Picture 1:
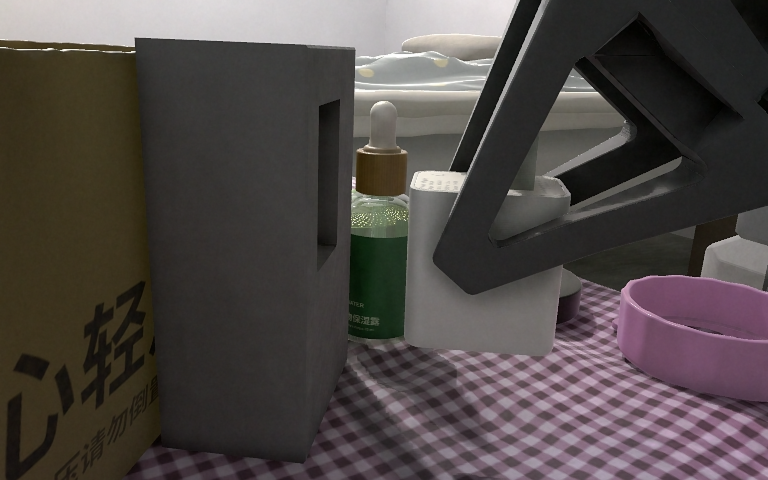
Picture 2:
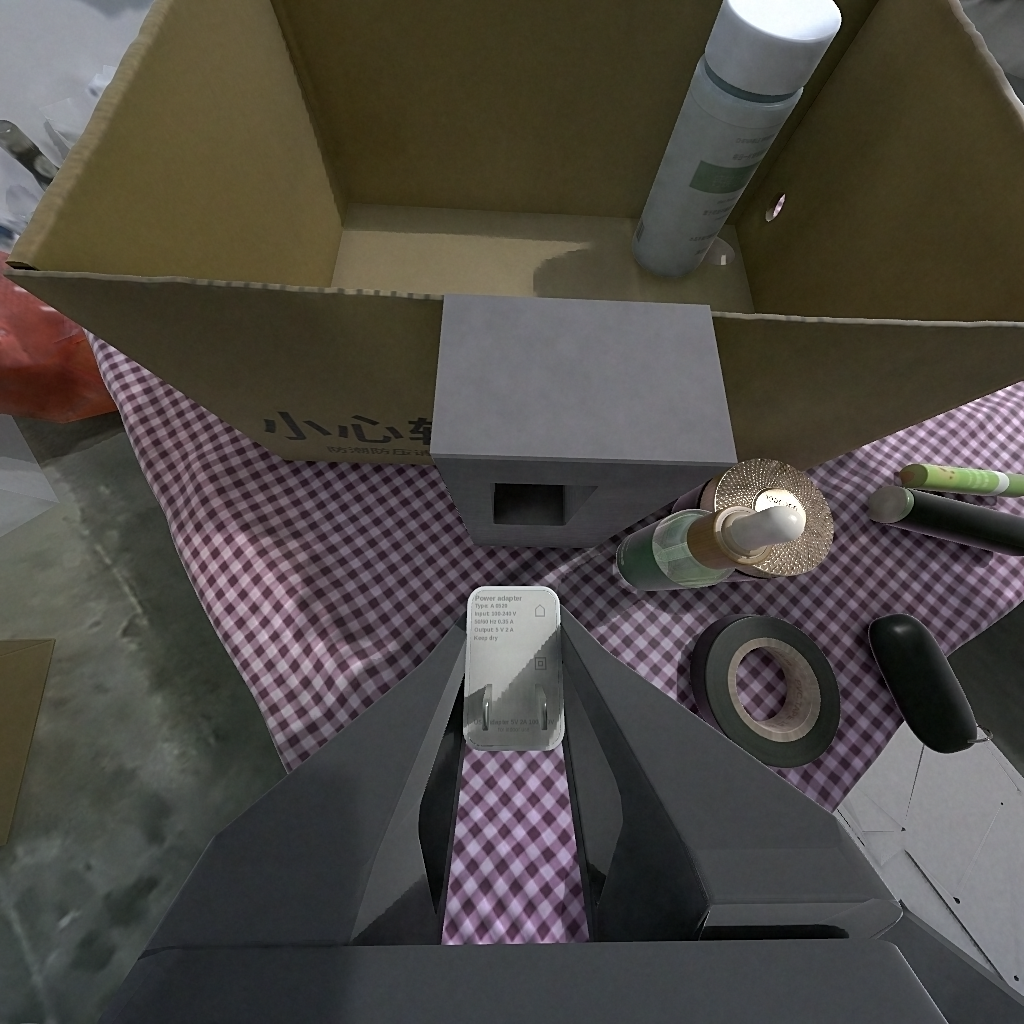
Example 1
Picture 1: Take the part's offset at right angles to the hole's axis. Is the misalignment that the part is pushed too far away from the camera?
No
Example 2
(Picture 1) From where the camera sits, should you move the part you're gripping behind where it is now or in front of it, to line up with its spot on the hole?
Behind
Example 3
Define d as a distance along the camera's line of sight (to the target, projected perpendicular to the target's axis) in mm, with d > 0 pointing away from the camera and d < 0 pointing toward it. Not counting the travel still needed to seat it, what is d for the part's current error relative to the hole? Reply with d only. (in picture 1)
-1.4
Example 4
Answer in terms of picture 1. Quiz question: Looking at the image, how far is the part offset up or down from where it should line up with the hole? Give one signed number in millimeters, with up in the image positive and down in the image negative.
-18.7 mm
